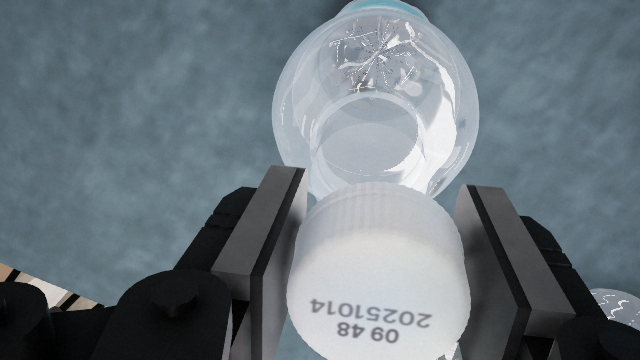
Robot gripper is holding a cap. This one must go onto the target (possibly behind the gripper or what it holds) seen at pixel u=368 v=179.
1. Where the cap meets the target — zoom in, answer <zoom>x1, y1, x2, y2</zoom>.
<zoom>260, 70, 550, 360</zoom>
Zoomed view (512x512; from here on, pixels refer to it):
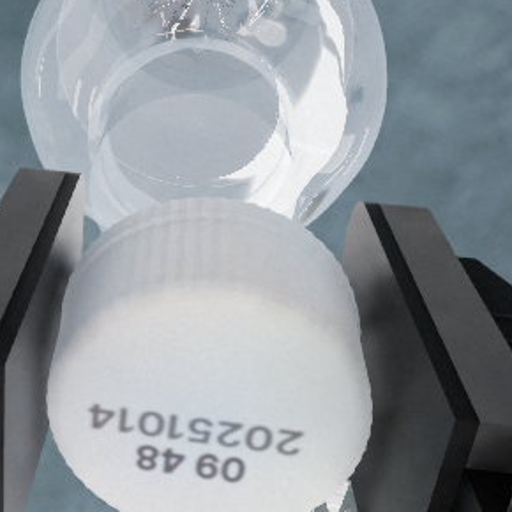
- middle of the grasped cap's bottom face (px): [206, 326]
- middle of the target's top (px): [191, 193]
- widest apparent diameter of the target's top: 208 px
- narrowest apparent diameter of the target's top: 187 px
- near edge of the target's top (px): [195, 93]
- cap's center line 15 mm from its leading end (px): [205, 425]
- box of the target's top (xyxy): [89, 94, 296, 282]
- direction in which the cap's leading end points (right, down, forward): [0.12, -0.44, 0.89]
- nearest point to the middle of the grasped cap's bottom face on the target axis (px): [186, 263]
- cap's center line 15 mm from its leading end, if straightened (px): [204, 421]
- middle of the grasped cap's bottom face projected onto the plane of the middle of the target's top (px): [208, 248]
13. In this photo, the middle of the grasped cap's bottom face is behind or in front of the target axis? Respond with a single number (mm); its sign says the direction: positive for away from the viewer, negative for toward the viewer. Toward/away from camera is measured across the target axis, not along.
7
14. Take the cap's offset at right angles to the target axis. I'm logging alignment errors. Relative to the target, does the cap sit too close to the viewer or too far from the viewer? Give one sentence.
It sits too far from the viewer.
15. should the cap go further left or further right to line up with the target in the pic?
further left
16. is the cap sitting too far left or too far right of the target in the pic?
too far right
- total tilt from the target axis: 2°
